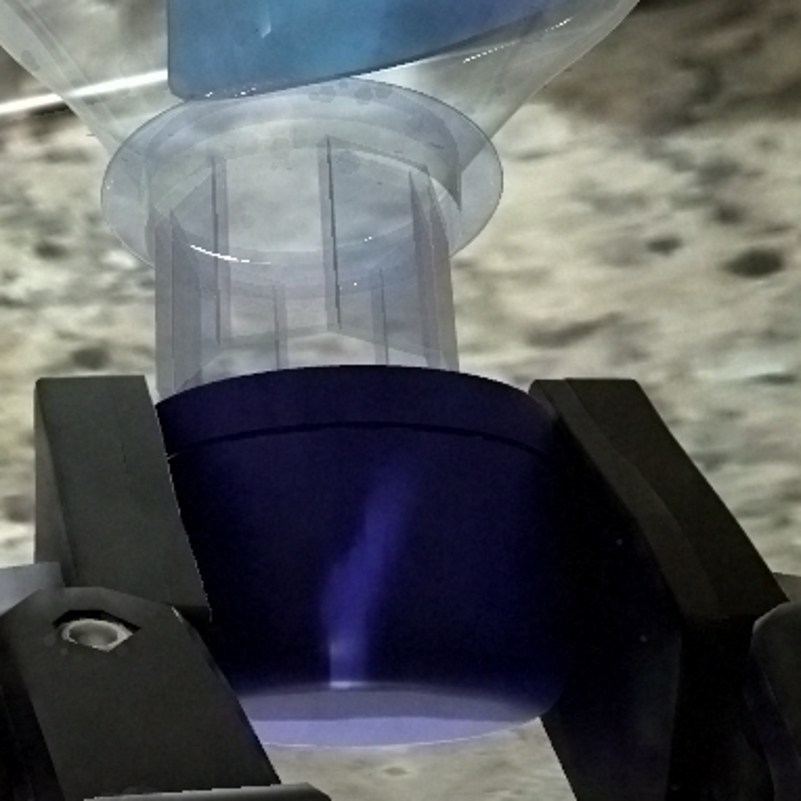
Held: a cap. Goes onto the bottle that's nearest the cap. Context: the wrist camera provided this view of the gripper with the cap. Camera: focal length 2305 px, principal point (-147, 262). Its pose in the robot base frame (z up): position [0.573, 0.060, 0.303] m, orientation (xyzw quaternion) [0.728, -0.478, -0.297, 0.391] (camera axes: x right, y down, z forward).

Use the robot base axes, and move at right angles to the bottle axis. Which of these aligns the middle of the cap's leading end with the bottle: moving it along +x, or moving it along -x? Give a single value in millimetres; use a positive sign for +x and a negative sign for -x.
-13.1
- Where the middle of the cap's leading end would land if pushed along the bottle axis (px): (330, 305)
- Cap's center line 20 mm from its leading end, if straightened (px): (352, 696)
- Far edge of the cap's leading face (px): (339, 484)
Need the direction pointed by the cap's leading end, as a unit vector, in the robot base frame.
[0.15, 0.09, -0.98]
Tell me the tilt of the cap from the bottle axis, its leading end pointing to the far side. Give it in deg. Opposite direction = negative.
-10
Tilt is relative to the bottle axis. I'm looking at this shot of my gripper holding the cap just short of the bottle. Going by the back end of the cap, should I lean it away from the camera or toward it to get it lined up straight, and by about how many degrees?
Toward the camera, 10°
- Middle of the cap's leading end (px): (337, 429)
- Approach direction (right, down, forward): [0.06, -0.85, 0.52]
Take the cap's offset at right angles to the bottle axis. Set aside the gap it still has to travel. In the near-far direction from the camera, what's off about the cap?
It's too near the camera.
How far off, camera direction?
14.3 mm too close to the camera.
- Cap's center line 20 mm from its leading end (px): (352, 710)
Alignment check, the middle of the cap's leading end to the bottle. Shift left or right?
Left
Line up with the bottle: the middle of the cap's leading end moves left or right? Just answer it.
Left
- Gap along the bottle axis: 10.2 mm
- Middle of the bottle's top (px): (309, 397)
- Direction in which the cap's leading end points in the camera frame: [0.03, -0.93, 0.36]
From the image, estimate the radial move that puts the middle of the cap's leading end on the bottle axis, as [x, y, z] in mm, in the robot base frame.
[-13.1, -6.1, 0.0]
